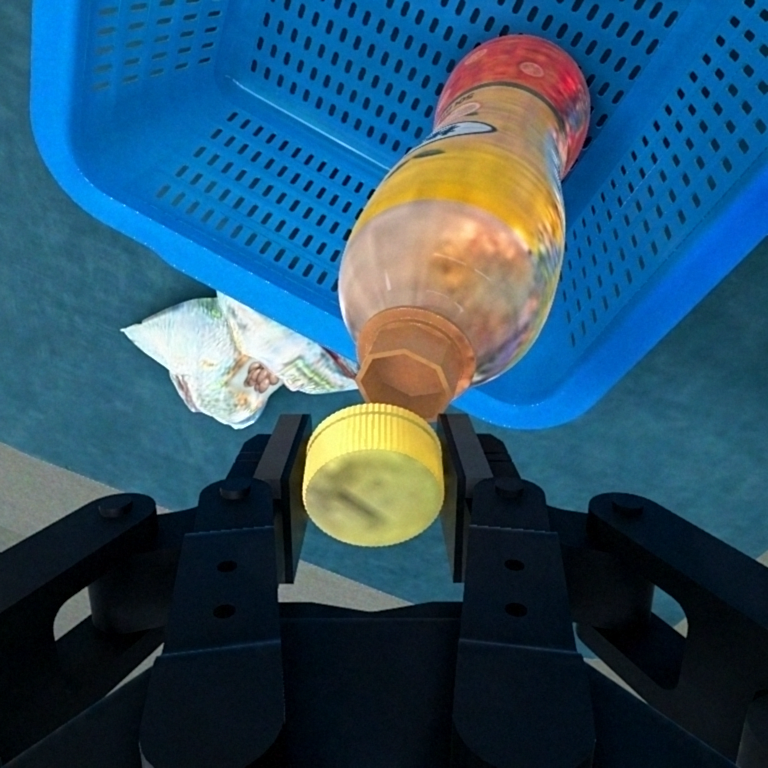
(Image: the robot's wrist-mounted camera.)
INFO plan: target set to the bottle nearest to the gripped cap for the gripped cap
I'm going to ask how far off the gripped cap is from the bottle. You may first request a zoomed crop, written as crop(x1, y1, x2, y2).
crop(300, 310, 540, 550)
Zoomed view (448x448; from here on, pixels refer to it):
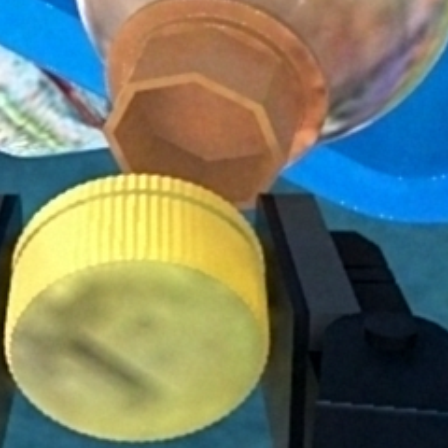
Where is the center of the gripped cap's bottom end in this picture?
(138, 274)
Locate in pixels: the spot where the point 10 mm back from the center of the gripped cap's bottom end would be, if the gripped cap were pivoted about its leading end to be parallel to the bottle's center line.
(115, 335)
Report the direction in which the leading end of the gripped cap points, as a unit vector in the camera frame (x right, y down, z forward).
[-0.01, -0.58, 0.82]
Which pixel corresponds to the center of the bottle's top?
(192, 147)
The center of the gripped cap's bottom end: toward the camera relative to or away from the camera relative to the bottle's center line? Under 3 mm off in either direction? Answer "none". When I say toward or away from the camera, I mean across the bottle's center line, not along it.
none
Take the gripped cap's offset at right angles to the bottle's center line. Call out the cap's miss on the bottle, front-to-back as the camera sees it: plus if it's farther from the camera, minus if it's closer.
+1.9 mm
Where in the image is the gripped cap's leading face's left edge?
(15, 247)
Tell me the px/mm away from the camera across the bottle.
5.6
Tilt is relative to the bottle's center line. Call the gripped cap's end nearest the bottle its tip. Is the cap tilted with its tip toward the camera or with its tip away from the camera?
It's tilted 9° with its tip away from the camera.
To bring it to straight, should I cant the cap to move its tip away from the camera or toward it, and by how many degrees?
Tip toward the camera, 9°
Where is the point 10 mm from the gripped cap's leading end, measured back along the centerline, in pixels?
(138, 332)
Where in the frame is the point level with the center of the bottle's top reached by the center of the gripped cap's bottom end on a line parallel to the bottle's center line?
(183, 155)
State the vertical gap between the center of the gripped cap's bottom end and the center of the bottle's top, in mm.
22.3 mm
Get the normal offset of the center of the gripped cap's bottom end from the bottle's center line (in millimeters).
2.0 mm
